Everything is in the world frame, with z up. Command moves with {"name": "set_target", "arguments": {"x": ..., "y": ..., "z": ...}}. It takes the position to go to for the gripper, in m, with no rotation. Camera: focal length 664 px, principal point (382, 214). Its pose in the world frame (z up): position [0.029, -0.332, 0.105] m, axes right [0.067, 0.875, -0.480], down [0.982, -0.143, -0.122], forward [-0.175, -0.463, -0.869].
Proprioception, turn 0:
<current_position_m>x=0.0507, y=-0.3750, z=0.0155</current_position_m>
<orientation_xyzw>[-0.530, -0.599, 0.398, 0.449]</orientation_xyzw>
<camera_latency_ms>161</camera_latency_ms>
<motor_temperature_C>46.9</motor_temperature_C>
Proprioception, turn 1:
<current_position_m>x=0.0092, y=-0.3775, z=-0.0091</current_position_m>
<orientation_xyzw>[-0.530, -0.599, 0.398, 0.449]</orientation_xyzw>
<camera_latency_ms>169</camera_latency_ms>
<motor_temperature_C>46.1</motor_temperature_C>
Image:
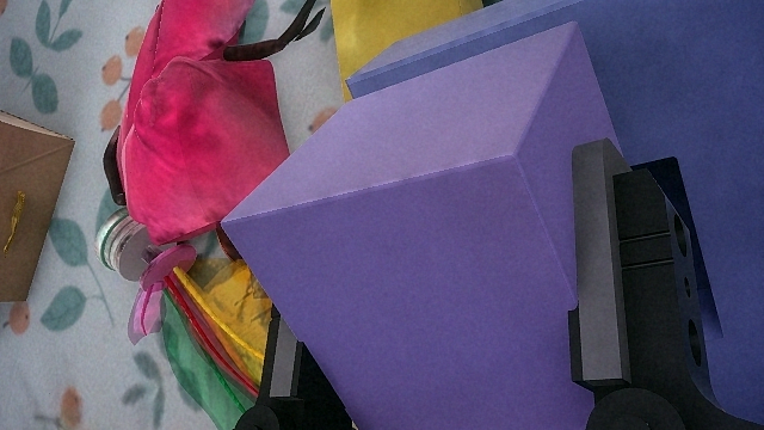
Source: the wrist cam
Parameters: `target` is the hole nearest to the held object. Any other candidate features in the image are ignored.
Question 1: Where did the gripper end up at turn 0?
x=0.0507, y=-0.3750, z=0.0155

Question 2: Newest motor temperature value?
46.1 C
